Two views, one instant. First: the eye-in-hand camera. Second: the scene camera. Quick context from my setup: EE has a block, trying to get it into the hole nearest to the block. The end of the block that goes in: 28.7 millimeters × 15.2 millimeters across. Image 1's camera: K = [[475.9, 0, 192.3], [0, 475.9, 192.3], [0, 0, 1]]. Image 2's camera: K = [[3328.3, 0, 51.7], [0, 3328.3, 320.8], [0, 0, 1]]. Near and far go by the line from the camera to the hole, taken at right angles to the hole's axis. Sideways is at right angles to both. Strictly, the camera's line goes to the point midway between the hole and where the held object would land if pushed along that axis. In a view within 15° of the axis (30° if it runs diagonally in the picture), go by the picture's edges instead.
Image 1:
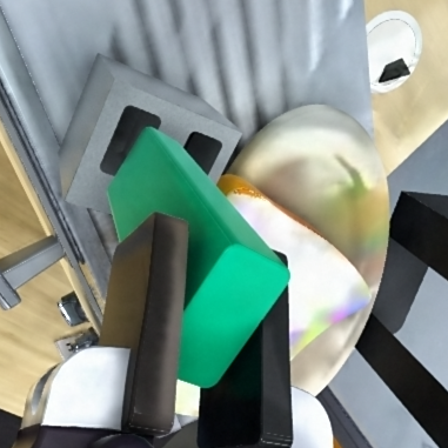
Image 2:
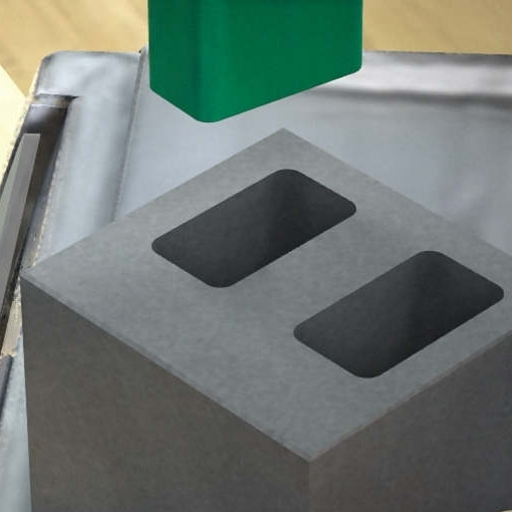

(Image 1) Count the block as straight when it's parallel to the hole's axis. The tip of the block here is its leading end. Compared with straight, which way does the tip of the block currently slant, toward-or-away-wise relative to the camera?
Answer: Away from the camera
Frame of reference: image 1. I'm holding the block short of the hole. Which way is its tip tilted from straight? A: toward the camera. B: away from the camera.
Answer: B
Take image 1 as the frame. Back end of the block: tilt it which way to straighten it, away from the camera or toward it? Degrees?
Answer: Away from the camera, 5°
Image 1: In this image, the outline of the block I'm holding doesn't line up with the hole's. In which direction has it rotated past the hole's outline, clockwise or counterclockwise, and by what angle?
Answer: Clockwise, 8°.
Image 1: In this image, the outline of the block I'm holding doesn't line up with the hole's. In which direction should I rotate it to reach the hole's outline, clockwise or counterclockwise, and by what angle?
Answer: Counterclockwise, 8°.
